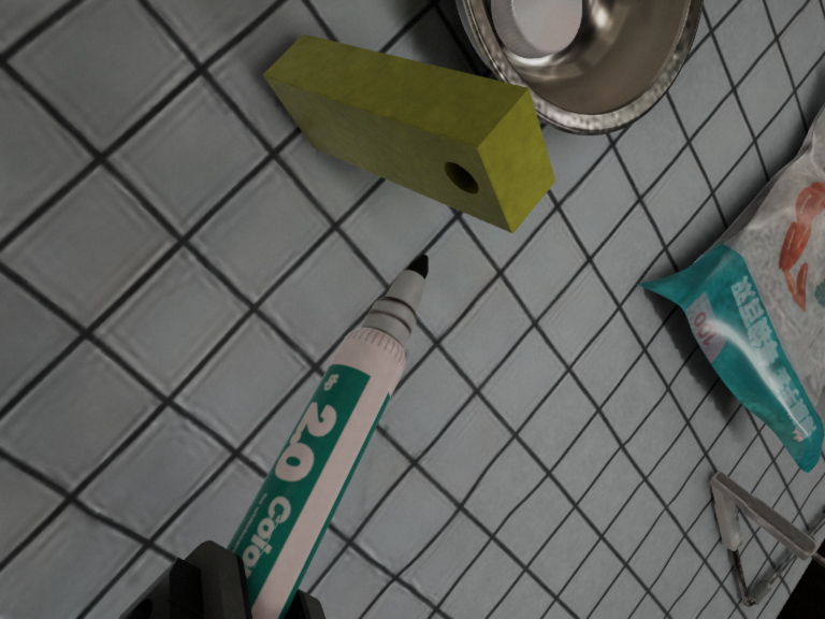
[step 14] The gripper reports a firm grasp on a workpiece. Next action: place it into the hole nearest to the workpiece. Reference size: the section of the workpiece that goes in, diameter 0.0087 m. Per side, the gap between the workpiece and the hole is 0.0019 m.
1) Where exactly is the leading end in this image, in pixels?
(425, 256)

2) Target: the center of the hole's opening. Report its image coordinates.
(461, 178)

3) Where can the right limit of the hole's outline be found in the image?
(477, 192)

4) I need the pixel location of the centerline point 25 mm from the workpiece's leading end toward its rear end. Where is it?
(386, 331)

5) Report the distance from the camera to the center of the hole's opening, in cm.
18.0 cm

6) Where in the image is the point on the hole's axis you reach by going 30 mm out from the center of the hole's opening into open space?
(394, 255)

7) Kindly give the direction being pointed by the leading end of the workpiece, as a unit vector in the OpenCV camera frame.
[0.39, -0.78, 0.49]

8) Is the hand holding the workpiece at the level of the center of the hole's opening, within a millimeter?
No

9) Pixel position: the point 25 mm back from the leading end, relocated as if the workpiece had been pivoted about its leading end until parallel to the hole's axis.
(364, 327)

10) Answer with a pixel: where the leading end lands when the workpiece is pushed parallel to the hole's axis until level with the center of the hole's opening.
(487, 183)

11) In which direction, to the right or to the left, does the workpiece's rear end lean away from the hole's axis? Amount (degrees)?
10 degrees right

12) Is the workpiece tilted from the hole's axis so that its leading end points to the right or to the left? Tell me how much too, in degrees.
10 degrees left

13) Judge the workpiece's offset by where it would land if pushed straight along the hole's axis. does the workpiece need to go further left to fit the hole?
yes

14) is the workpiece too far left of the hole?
no

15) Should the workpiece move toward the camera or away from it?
away

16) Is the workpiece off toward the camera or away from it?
toward

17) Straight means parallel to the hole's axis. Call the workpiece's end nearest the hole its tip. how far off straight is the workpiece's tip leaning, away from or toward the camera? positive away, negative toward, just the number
+19°

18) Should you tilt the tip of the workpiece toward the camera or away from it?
toward

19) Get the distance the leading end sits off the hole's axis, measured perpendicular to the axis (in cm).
1.10
